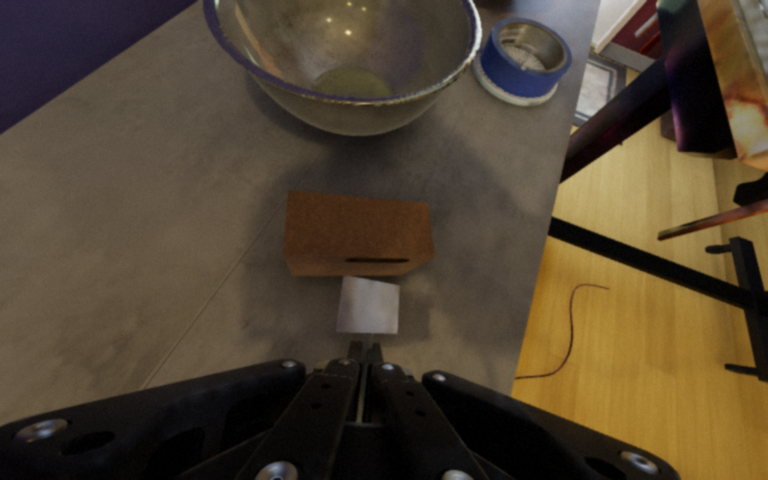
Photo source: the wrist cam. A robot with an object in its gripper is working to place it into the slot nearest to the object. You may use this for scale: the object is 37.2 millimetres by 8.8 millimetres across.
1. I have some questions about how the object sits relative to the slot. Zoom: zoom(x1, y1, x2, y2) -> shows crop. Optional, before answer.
zoom(170, 170, 440, 440)
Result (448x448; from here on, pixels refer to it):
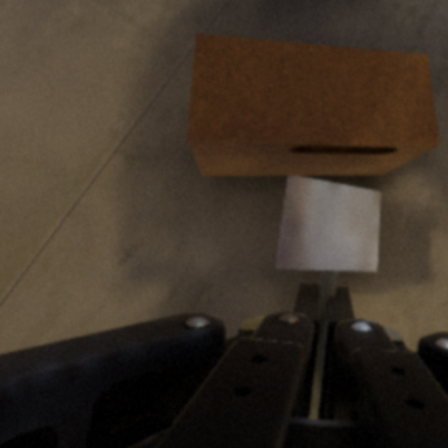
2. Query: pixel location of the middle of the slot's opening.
(345, 150)
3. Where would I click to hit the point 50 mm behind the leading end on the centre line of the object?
(322, 355)
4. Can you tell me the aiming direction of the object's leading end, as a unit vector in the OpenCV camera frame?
[0.07, -0.95, 0.31]
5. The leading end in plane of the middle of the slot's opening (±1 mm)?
No
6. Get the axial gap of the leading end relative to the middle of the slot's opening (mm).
12.0 mm
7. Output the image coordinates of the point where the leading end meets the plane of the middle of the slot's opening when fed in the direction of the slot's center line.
(335, 150)
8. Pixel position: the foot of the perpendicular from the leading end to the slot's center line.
(346, 184)
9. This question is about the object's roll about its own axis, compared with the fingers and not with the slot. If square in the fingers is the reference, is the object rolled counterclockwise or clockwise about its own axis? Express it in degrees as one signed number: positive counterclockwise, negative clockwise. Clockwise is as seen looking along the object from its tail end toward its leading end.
-34
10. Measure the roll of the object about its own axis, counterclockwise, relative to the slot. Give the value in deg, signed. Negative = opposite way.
-24
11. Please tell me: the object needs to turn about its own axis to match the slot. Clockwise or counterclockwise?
Counterclockwise
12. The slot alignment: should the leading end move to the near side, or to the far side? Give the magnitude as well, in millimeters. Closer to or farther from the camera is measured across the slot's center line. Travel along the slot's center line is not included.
Can't tell exactly from this view: probably between 1.0 mm to the near side and 10.0 mm to the far side. I'd look again from closer, or from another side.
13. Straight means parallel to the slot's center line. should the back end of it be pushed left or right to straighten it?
right
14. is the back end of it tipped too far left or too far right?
left
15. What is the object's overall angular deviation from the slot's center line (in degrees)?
8 deg
